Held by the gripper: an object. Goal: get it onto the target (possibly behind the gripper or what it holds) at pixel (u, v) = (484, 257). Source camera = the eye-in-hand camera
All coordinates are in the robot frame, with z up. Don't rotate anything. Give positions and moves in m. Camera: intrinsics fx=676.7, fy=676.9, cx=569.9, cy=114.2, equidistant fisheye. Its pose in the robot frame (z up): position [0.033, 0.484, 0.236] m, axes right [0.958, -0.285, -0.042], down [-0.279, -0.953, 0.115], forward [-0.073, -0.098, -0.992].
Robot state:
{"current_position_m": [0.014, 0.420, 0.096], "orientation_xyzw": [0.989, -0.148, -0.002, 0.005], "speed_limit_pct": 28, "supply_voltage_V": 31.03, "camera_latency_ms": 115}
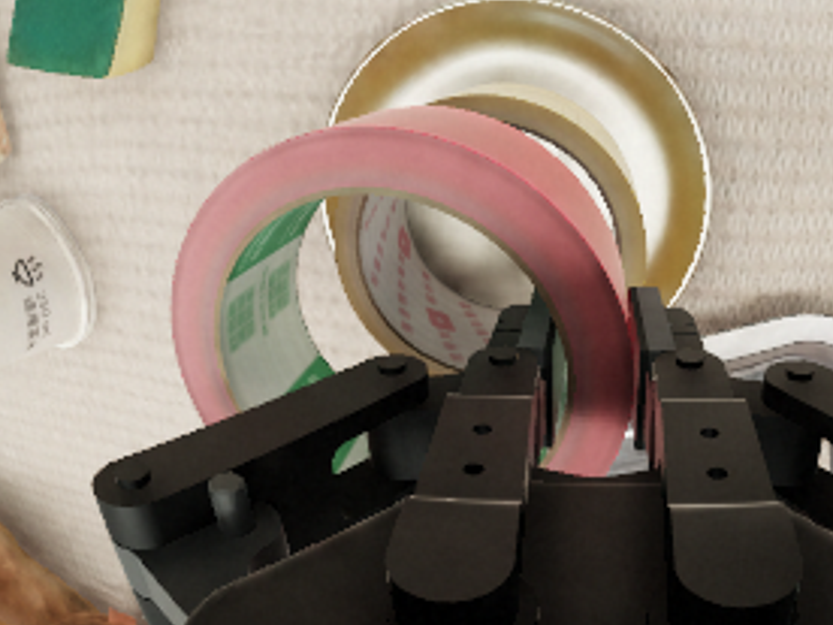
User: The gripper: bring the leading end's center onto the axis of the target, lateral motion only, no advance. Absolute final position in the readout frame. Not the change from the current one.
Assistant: [0.027, 0.422, 0.096]
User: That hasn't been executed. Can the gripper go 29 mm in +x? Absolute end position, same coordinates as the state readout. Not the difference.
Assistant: [0.043, 0.420, 0.096]
